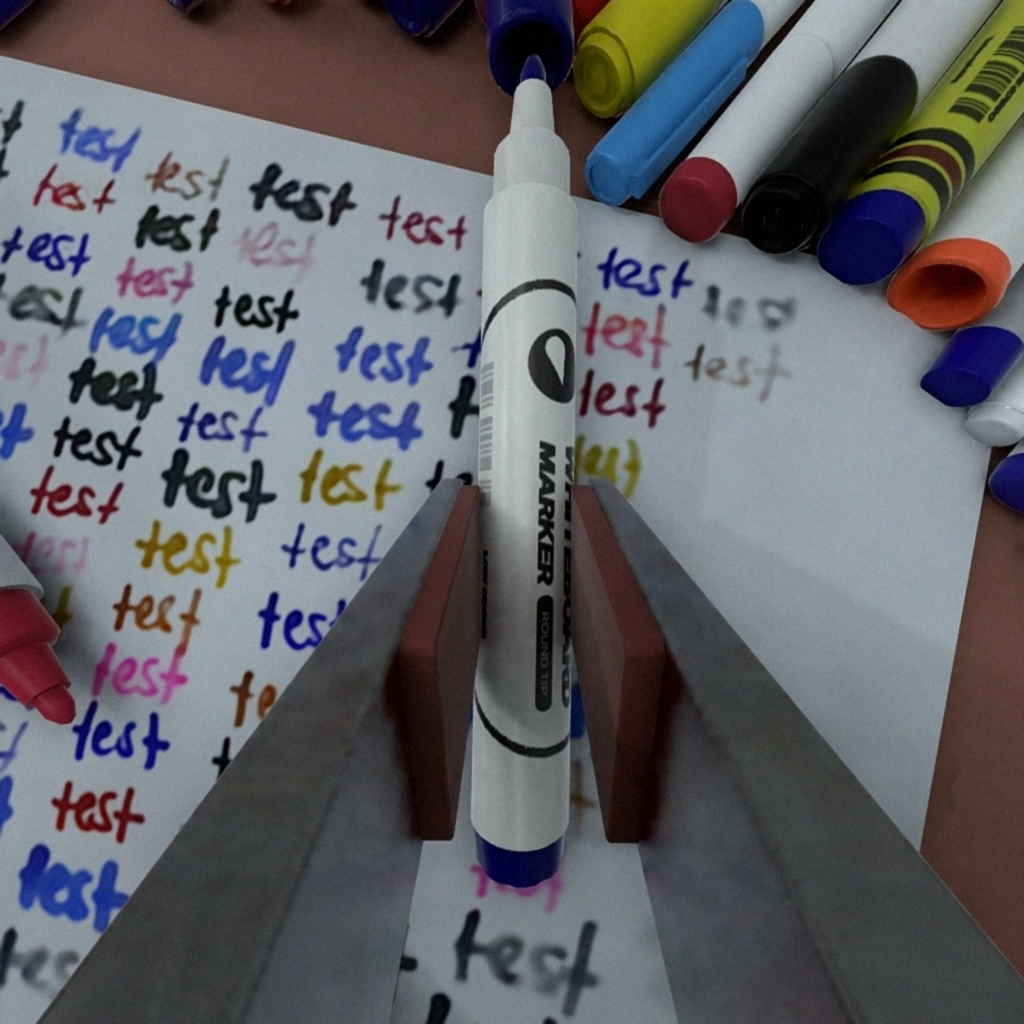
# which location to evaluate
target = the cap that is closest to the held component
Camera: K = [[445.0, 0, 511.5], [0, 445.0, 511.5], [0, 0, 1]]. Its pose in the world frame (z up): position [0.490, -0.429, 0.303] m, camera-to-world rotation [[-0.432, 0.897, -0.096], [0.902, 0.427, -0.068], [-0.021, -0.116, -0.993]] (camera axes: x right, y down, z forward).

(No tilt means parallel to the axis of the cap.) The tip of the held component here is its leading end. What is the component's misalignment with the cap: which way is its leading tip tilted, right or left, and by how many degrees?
Right, 3 degrees
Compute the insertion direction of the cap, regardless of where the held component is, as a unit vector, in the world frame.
[-0.88, -0.46, 0.09]
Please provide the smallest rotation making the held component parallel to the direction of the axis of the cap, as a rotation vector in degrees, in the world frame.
[1, -1, 3]
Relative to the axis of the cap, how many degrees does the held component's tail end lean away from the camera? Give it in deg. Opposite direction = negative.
1
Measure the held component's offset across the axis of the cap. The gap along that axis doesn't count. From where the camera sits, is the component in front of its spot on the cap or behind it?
in front
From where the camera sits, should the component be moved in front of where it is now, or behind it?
behind
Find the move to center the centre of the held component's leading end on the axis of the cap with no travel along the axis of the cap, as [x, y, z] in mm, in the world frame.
[-0.9, -0.2, -9.5]
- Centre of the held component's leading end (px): (533, 56)
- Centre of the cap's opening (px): (531, 61)
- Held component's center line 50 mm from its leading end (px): (528, 352)
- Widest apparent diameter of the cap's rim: 76 px
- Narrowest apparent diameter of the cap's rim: 69 px
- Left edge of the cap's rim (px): (495, 65)
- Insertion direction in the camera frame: [-0.04, -1.00, 0.03]
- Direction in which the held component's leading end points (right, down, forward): [0.02, -1.00, 0.00]
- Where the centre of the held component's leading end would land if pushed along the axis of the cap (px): (531, 2)
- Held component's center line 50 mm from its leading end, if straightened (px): (545, 349)
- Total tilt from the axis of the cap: 4°
